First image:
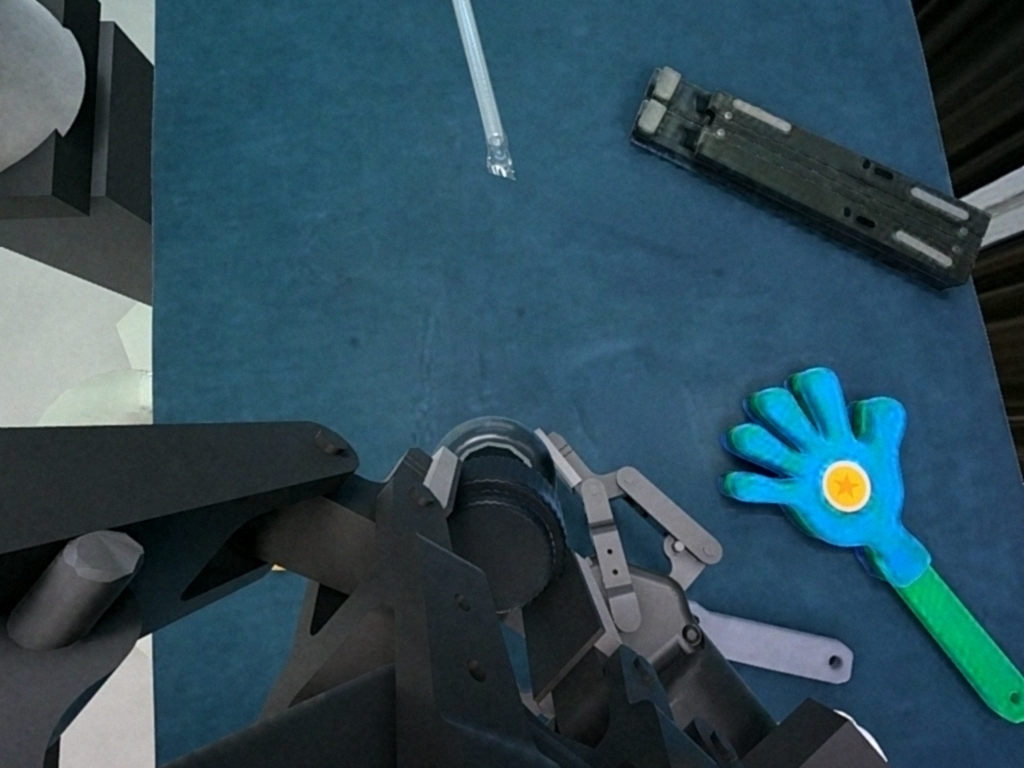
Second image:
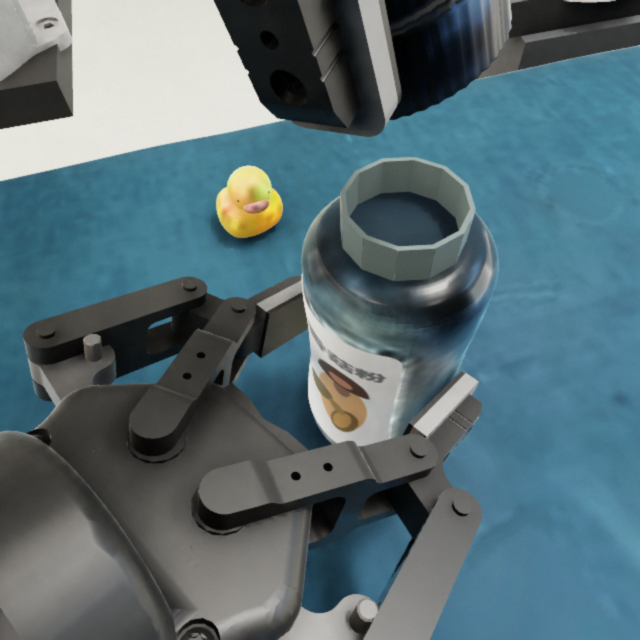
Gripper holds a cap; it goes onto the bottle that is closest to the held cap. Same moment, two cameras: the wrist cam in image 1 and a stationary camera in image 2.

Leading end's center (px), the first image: [493, 519]
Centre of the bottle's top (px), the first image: [492, 487]
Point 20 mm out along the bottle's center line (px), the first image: [492, 492]
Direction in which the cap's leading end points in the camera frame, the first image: [0.03, -0.22, 0.98]
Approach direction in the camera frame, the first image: [-0.05, 0.13, 0.99]
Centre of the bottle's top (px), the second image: [406, 199]
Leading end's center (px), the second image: [403, 53]
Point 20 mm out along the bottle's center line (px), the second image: [416, 136]
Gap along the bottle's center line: 40.9 mm
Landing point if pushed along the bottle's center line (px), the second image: [387, 203]
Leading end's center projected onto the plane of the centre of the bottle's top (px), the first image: [492, 500]
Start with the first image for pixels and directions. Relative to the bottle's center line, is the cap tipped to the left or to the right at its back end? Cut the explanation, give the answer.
Left
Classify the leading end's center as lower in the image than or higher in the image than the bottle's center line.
Lower
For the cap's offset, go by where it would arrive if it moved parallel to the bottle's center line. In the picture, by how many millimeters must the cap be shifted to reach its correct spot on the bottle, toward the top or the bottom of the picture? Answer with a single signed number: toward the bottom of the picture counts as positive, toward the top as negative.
-5.4 mm
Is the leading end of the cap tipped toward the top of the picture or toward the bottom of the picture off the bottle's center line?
Up
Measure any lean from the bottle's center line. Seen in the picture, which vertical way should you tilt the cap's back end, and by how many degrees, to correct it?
Up, 20°
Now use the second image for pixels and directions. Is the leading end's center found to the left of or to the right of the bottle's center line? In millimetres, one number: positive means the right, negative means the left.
-5.0
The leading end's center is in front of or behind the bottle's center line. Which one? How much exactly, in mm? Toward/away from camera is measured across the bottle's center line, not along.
1.9 mm in front
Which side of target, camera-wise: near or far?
Near.
